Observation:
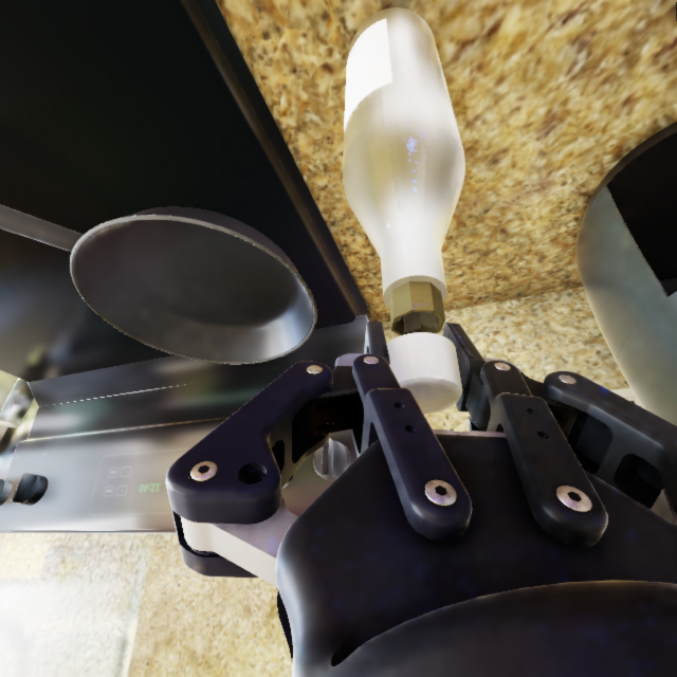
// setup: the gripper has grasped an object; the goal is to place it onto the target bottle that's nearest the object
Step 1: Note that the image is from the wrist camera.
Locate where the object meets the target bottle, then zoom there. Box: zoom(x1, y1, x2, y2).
zoom(290, 240, 520, 470)
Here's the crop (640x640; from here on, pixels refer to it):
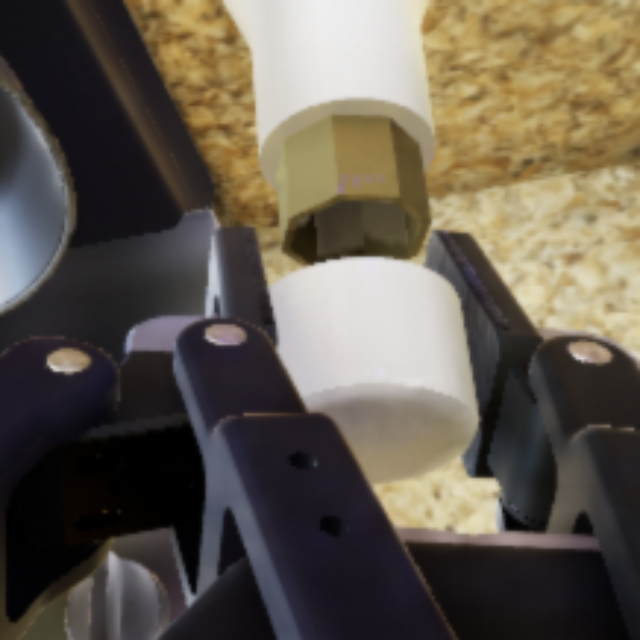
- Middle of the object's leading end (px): (352, 320)
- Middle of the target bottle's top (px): (354, 237)
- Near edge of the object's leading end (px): (346, 258)
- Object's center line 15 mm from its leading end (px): (363, 411)
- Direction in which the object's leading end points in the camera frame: [0.03, -0.80, 0.59]
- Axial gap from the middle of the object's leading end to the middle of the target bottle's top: 22.8 mm
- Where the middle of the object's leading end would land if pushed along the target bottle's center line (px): (341, 196)
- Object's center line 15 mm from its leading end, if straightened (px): (361, 414)
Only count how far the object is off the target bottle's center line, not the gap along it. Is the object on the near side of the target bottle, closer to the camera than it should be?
Yes
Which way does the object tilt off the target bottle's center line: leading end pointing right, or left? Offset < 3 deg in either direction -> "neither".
neither
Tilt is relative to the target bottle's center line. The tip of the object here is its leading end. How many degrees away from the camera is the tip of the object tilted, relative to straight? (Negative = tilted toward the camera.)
4°
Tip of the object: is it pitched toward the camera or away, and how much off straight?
Away, 4°
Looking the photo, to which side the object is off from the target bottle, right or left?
Left
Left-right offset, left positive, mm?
1.5 mm
